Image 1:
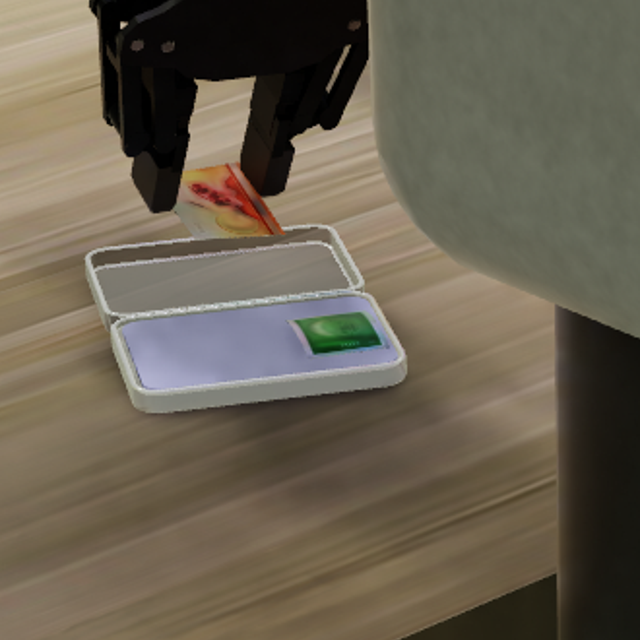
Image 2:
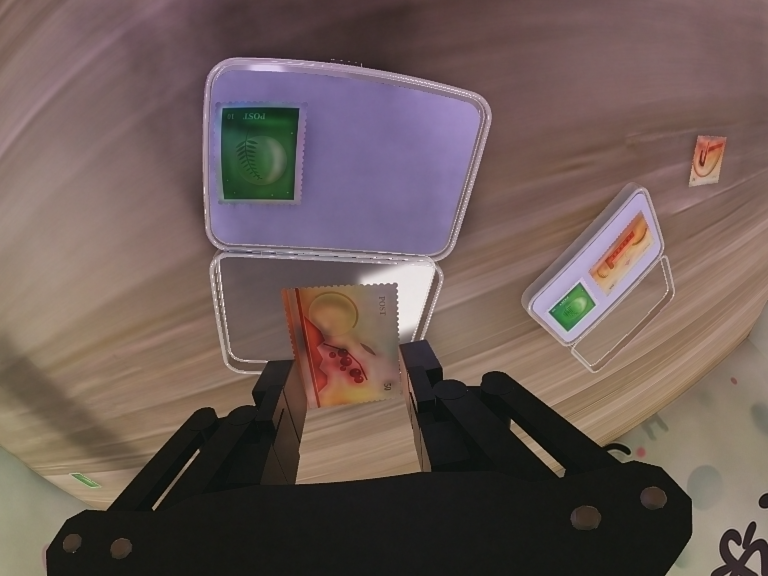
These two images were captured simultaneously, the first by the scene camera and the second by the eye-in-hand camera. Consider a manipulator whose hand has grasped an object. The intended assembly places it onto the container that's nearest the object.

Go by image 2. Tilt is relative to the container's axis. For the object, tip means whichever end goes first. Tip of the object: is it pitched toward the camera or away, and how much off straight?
Away, 13°
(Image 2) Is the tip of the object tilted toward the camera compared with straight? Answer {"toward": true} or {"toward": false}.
{"toward": false}
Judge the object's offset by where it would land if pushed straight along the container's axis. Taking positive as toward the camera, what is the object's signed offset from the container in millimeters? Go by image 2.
-14 mm
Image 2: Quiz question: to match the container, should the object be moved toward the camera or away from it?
Toward it
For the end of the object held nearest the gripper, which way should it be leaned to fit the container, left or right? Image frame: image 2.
right
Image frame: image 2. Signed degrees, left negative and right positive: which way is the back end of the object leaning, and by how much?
-5°
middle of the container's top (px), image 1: [238, 305]
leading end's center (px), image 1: [216, 205]
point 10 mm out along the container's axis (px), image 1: [237, 275]
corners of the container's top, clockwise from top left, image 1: [80, 250], [331, 222], [413, 366], [135, 398]
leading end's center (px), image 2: [346, 349]
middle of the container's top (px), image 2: [332, 255]
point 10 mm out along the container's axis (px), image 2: [334, 272]
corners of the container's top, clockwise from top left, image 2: [207, 53], [498, 95], [410, 374], [226, 373]
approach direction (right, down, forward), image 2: [-0.19, -0.58, 0.79]
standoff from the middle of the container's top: 28 mm
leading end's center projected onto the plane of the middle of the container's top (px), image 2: [337, 290]
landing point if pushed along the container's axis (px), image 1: [221, 290]
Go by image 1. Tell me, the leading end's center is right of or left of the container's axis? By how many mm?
left, 5 mm
